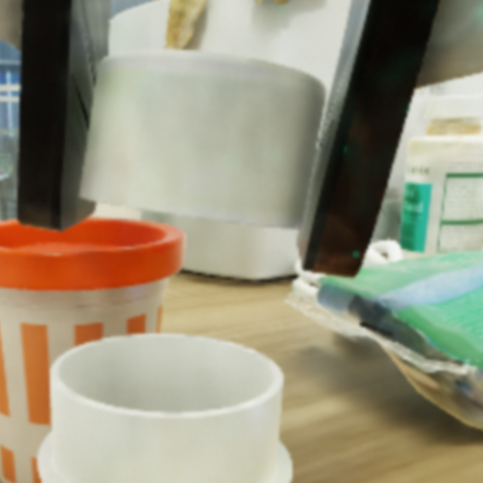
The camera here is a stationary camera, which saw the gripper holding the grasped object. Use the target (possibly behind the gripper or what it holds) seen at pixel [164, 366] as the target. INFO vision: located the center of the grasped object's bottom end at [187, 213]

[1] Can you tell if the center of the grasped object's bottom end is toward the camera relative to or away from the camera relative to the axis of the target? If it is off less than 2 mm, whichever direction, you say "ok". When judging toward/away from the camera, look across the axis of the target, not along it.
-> away
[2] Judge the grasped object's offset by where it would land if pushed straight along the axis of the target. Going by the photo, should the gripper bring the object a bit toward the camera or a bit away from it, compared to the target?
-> A bit toward the camera, 17.8 mm.
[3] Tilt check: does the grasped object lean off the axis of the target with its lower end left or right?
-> left
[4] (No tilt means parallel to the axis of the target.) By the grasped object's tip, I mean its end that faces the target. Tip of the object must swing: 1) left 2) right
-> 2
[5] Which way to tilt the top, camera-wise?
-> Toward the camera.
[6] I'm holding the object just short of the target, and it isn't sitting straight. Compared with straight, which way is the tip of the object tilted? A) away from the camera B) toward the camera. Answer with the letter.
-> B
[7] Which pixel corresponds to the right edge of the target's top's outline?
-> [283, 369]
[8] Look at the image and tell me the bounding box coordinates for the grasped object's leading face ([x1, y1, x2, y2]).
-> [79, 197, 300, 230]
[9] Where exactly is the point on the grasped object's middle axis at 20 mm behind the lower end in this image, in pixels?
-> [211, 72]
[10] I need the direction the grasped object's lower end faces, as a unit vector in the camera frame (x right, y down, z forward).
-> [-0.14, 0.97, 0.20]
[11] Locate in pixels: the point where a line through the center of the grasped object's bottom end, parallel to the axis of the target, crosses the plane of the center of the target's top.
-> [185, 328]
